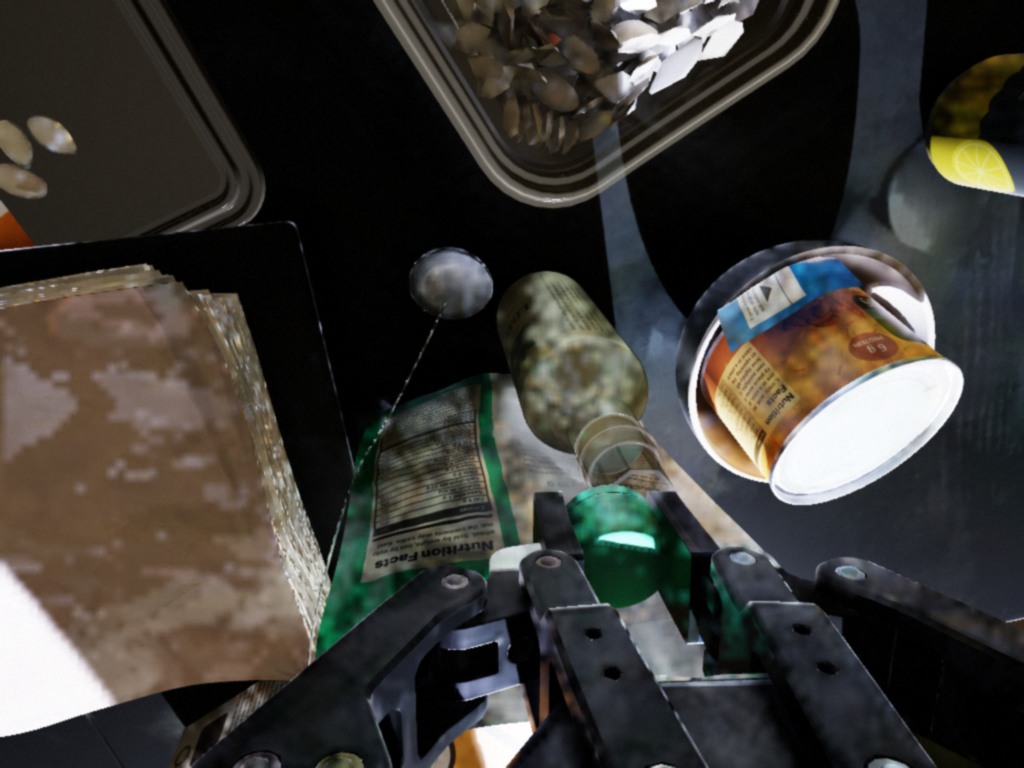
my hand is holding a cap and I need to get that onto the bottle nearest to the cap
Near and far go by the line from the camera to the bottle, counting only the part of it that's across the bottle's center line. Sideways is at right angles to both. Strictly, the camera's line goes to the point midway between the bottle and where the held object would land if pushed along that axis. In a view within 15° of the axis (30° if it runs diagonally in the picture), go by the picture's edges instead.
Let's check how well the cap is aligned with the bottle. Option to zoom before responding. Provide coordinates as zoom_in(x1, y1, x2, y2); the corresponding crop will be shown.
zoom_in(450, 410, 700, 660)
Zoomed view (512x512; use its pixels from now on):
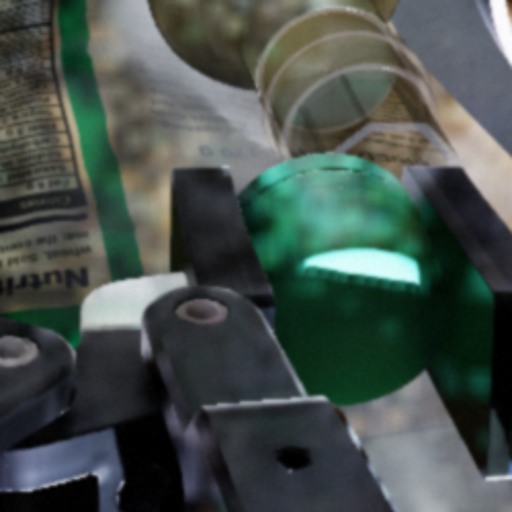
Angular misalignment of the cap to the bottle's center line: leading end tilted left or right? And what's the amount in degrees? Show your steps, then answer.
Leading end at [319, 234]
10 mm back along its center line: [333, 286]
If it were straight, that would be at [340, 285]
The difference has a component of 6.1 px left
At about 8.29 px/mm, that's 6.1 / 8.29 = 0.7 mm
Its back end leans asin(0.7 / 10) = 4° that way, so its leading end points right
So: right, 4°
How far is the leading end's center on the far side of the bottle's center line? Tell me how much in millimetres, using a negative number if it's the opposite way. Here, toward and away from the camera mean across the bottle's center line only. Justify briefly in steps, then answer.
Leading end at [319, 234], bottle at [386, 183]
Gap along the axis ≈ 11.6 mm
Pushed straight on, it lands at [297, 181]
Its miss has a component of 38.3 px closer to the camera
Scale that way ≈ 5.87 px/mm
Offset = 38.3 / 5.87 = 6.5 mm
So: -6.5
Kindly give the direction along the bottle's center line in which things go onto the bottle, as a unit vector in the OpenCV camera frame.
[-0.12, -0.42, 0.90]
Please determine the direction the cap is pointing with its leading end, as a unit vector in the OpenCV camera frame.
[-0.05, -0.43, 0.90]
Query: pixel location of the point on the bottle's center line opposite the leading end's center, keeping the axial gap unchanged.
[413, 235]
